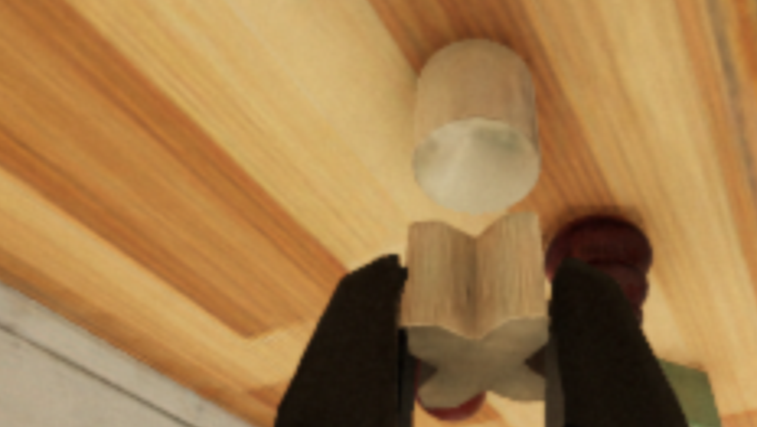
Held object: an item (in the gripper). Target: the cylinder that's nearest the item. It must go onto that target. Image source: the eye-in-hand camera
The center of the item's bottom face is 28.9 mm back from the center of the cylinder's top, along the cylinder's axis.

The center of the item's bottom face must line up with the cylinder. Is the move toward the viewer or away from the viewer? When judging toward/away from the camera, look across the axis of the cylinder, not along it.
away

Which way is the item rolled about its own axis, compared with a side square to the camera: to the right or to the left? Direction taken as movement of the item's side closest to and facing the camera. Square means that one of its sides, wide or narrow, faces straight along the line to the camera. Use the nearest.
left

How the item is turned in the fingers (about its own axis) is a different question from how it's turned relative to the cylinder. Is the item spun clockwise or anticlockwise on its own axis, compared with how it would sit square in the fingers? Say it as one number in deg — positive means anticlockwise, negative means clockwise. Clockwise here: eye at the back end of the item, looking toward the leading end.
7
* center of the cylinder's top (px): (476, 170)
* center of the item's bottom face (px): (479, 263)
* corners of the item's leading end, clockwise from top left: (406, 221), (538, 209), (543, 301), (428, 309)
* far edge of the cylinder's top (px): (477, 216)
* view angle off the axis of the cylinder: 41°
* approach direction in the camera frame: [-0.01, -0.79, 0.61]
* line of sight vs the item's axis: 46°
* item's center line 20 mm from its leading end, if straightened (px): (480, 350)
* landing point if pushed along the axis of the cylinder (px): (478, 164)
